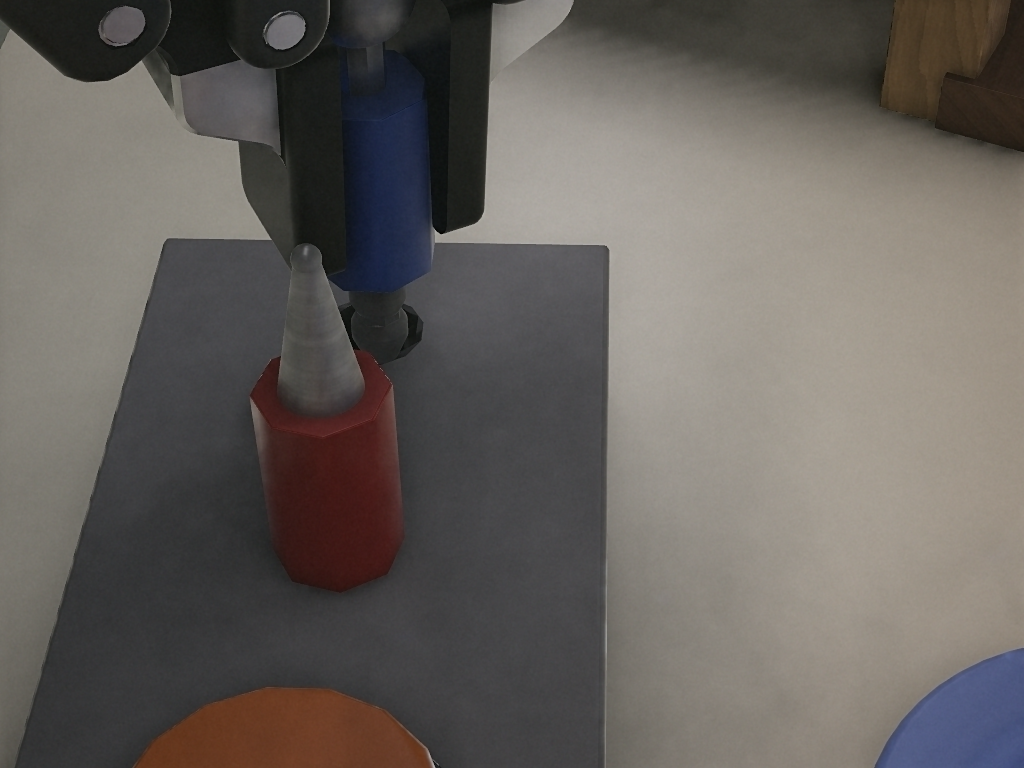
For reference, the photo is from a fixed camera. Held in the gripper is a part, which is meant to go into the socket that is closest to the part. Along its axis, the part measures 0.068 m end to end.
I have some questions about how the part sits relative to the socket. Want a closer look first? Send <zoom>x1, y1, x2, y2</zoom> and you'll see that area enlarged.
<zoom>220, 190, 570, 540</zoom>
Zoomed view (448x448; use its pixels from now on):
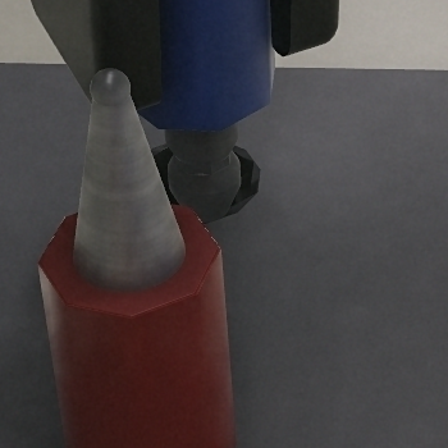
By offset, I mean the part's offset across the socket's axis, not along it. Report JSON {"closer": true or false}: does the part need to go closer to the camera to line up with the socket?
{"closer": false}
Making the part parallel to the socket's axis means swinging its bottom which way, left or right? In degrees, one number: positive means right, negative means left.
0.5
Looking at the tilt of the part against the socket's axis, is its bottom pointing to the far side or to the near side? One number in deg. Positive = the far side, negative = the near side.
0.1
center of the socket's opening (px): [194, 179]
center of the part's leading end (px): [206, 209]
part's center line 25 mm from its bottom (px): [194, 31]
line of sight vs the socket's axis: 48.9°
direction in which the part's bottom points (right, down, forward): [0.00, 0.73, 0.68]
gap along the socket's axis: 3.2 mm
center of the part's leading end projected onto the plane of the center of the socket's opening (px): [208, 230]
